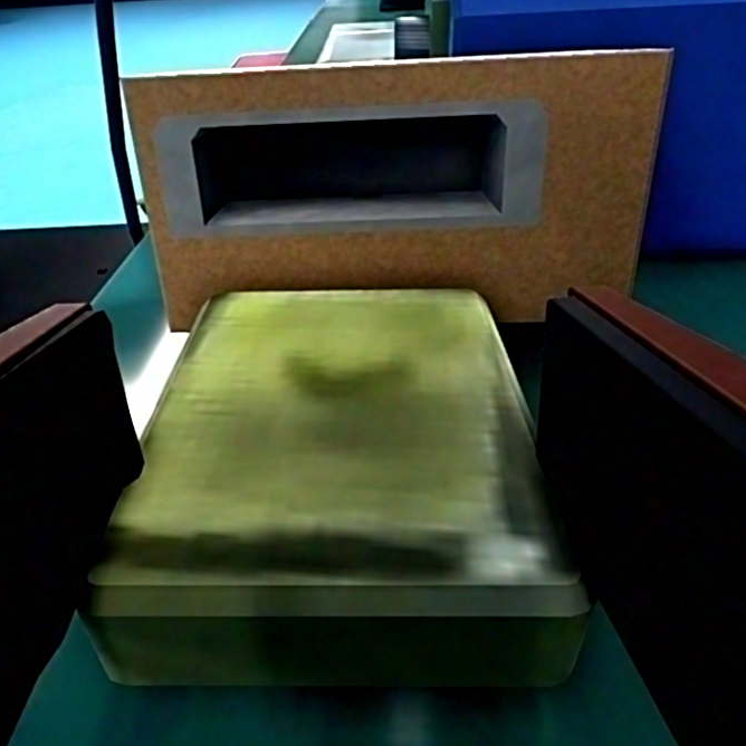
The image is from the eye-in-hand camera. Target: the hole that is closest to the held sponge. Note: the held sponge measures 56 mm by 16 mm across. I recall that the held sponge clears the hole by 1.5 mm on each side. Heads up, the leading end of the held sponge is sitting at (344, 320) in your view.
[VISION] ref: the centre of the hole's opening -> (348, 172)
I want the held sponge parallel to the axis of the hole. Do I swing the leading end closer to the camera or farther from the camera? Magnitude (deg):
6 degrees farther
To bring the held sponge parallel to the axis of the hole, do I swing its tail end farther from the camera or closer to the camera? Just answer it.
closer
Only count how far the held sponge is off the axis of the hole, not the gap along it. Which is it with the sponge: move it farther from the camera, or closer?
Move it closer to the camera, 30 mm.
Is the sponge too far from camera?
Yes
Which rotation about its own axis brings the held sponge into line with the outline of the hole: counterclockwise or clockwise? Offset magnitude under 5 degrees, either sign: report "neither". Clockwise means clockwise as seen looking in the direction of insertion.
neither
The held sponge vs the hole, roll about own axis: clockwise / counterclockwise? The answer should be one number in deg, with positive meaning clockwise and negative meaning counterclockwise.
1
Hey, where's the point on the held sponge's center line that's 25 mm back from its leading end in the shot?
(341, 401)
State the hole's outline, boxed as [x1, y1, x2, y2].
[189, 113, 508, 226]
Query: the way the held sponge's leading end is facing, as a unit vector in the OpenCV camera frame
[0.02, -0.49, 0.87]
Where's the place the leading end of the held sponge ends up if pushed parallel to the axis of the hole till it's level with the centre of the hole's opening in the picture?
(344, 314)
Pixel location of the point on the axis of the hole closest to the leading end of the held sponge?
(348, 175)
